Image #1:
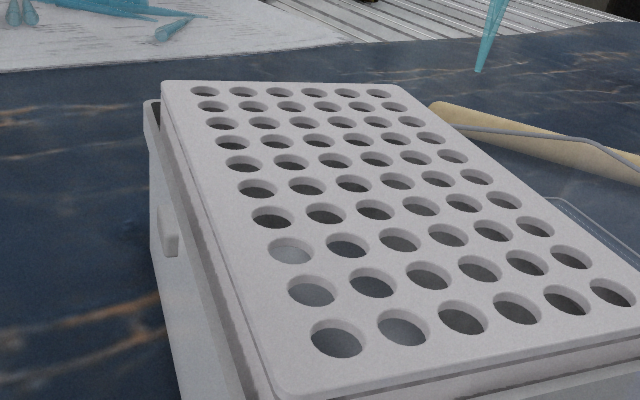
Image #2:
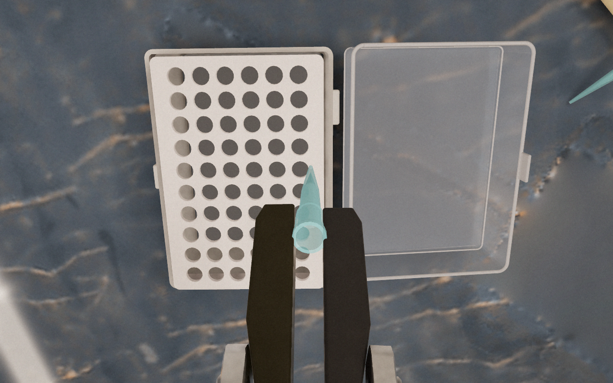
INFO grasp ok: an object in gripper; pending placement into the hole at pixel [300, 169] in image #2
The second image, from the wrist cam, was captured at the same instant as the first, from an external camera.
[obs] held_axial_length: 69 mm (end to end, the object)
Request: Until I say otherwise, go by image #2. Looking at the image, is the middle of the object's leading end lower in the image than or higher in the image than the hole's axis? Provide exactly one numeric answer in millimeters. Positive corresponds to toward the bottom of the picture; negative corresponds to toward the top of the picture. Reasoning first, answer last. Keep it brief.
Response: Leading end at [310, 167], hole at [300, 169]
Gap along the axis ≈ 19.6 mm
Pushed straight in, it lands at [310, 156]
Its miss has a component of 13.0 px toward the top of the picture
Scale that way ≈ 2.14 px/mm
Offset = 13.0 / 2.14 = 6.1 mm
Final answer: -6.1
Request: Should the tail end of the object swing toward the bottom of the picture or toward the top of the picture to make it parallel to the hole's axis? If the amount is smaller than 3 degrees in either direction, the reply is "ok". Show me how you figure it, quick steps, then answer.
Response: Leading end at [310, 167]
50 mm back along its center line: [309, 211]
If it were straight, that would be at [310, 206]
The difference has a component of 4.8 px toward the bottom of the picture
At about 3.07 px/mm, that's 4.8 / 3.07 = 1.6 mm
Its tail end leans asin(1.6 / 50) = 2° that way, so its leading end points toward the top of the picture
Final answer: ok
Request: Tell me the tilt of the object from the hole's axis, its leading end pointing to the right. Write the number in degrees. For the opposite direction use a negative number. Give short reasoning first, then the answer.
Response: Leading end at [310, 167]
50 mm back along its center line: [309, 211]
If it were straight, that would be at [310, 206]
The difference has a component of 0.7 px to the left
At about 3.25 px/mm, that's 0.7 / 3.25 = 0.2 mm
Its tail end leans asin(0.2 / 50) = 0° that way
Final answer: 0
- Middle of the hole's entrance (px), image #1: [452, 155]
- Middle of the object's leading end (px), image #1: [477, 71]
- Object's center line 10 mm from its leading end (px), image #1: [490, 30]
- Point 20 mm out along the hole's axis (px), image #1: [475, 78]
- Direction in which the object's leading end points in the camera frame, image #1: [-0.15, 0.84, 0.52]
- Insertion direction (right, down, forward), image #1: [-0.15, 0.86, 0.50]
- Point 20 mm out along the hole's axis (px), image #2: [299, 181]
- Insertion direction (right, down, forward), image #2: [0.01, -0.29, 0.96]
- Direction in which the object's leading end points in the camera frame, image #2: [0.01, -0.32, 0.95]
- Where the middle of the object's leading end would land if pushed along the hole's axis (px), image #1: [455, 144]
